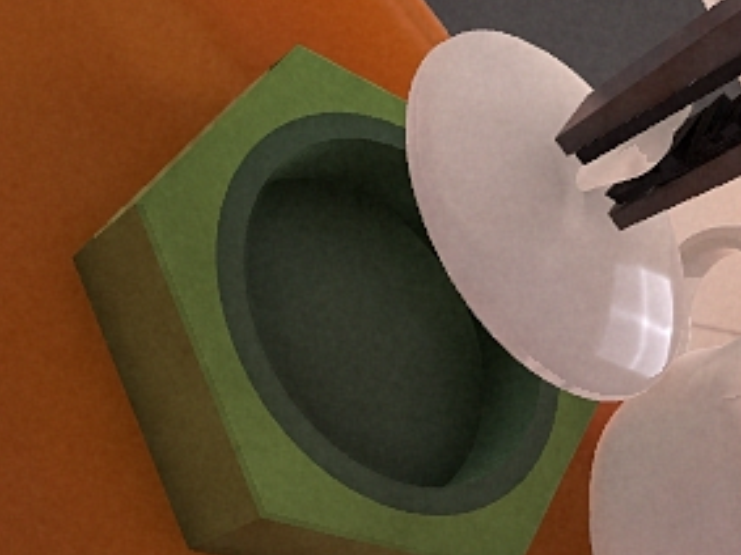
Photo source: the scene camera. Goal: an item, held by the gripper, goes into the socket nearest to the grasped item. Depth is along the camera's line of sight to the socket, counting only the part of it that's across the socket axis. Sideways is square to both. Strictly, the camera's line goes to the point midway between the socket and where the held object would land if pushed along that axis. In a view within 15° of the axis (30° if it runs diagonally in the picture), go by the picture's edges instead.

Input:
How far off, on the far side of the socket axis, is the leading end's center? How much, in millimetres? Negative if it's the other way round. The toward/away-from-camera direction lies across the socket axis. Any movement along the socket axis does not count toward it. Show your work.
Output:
Leading end at [551, 217], socket at [407, 308]
Gap along the axis ≈ 37.5 mm
Pushed straight in, it lands at [427, 288]
Its miss has a component of 28.0 px away from the camera
Scale that way ≈ 3.37 px/mm
Offset = 28.0 / 3.37 = 8.3 mm
Answer: 8.3

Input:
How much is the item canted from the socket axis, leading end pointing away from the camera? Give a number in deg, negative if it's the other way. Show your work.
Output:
If it were straight, the item would be seen about 53° from end-on
It's seen about 58° from end-on
Its rear end leans 58 - 53 = 5° away from the camera, so its leading end points towards the camera
Answer: -5

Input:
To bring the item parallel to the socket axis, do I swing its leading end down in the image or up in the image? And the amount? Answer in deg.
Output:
0°
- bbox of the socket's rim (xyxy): [243, 138, 541, 487]
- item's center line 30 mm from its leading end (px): [675, 145]
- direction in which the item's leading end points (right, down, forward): [-0.74, 0.33, 0.59]
